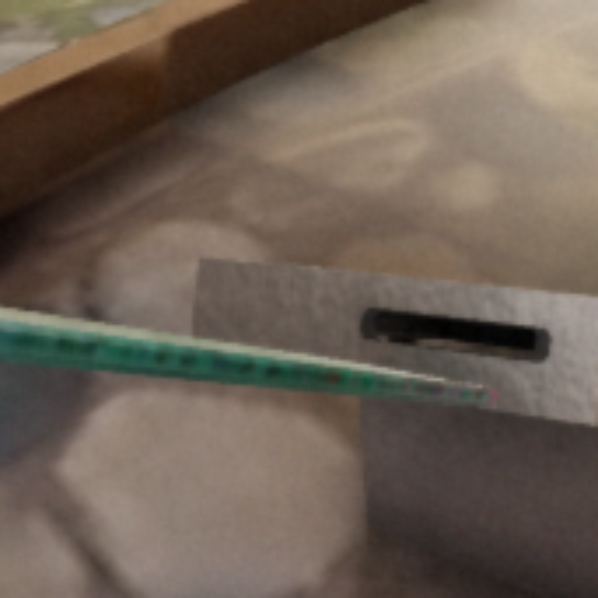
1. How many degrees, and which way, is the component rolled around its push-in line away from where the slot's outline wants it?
1.9° clockwise.

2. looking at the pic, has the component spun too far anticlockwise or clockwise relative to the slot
clockwise

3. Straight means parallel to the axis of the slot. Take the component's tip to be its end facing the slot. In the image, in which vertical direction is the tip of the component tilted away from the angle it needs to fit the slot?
Down

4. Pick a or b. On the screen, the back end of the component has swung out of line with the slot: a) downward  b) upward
b

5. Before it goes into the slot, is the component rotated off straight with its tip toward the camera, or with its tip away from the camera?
It's rotated with its tip away from the camera.

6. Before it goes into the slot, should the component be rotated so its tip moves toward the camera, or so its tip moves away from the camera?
It should be rotated so its tip moves toward the camera.

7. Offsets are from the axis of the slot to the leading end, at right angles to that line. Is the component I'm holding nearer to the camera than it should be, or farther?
It's farther than it should be.

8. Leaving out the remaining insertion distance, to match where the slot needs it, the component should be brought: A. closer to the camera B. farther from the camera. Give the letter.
A

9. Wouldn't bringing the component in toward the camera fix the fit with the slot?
Yes

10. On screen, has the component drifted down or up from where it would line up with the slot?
Down
